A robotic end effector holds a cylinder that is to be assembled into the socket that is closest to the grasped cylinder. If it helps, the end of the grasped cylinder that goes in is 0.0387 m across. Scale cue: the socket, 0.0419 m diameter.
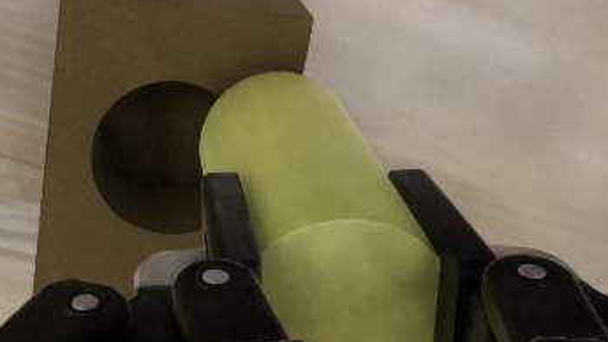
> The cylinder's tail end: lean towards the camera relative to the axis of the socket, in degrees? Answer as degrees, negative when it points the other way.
-1

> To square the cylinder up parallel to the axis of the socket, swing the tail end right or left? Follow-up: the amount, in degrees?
0°
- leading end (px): (275, 145)
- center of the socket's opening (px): (171, 160)
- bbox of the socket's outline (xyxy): [90, 81, 252, 234]
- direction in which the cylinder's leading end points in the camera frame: [0.02, -0.31, 0.95]
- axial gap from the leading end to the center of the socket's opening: 3.3 mm
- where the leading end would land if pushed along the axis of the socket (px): (273, 140)
